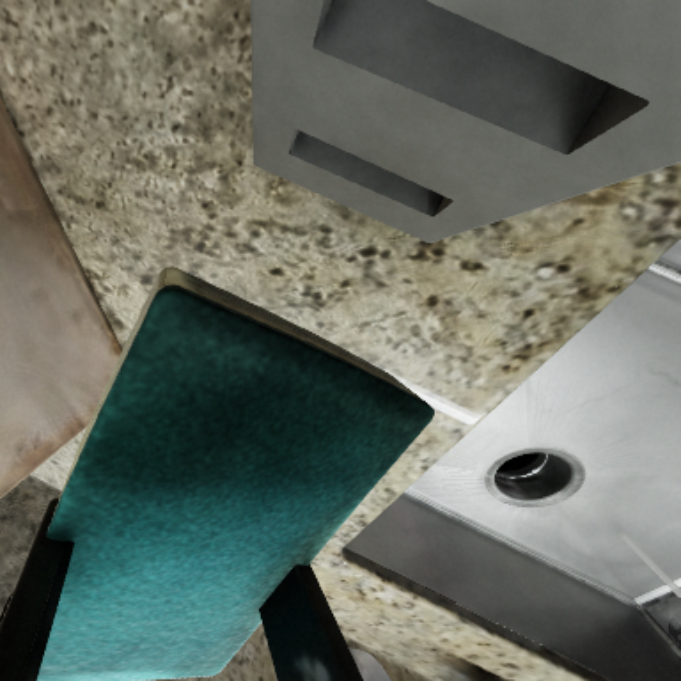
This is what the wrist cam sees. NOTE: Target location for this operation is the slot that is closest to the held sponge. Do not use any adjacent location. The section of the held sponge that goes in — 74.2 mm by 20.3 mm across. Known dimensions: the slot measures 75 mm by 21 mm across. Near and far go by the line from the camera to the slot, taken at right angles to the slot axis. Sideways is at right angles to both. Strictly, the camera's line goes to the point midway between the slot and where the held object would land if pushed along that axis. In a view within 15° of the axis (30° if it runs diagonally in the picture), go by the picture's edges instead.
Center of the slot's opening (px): (464, 70)
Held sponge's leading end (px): (317, 340)
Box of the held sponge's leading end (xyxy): [167, 264, 432, 401]
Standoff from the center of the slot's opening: 72.0 mm
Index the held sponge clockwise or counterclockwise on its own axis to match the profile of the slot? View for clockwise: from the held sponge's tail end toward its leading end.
Counterclockwise
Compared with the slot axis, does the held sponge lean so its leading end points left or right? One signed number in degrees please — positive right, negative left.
5
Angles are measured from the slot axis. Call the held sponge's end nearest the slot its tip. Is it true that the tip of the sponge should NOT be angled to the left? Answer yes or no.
no
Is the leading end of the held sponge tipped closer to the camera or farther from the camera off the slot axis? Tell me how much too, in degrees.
Closer, 5°
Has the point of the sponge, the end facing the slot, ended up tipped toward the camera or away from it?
Toward the camera
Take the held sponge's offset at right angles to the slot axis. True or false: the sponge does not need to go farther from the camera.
False
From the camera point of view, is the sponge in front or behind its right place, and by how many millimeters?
In front, 18.6 mm
